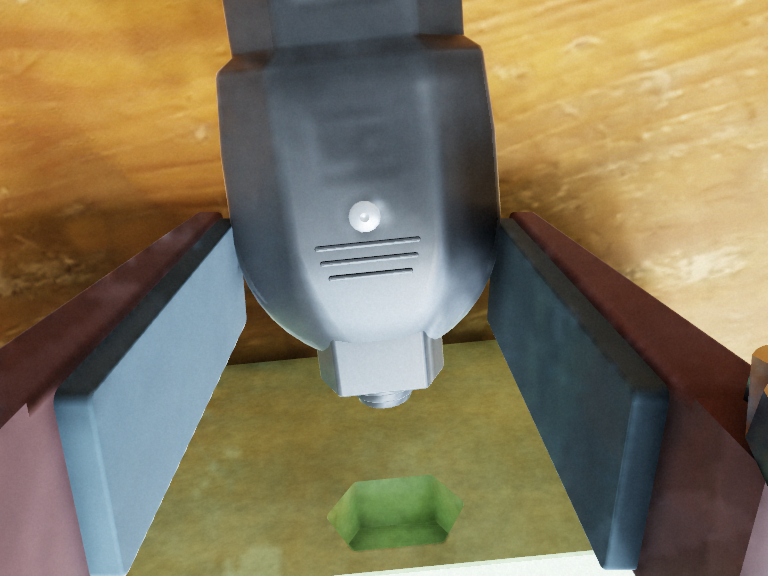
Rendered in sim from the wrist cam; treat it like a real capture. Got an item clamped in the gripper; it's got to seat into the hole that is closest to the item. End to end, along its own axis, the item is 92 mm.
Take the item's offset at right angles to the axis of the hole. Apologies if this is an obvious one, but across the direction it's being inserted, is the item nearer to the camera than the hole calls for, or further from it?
further
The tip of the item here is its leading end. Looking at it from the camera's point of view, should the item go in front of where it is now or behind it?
front
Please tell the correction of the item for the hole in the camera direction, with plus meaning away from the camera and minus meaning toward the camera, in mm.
-2.3 mm
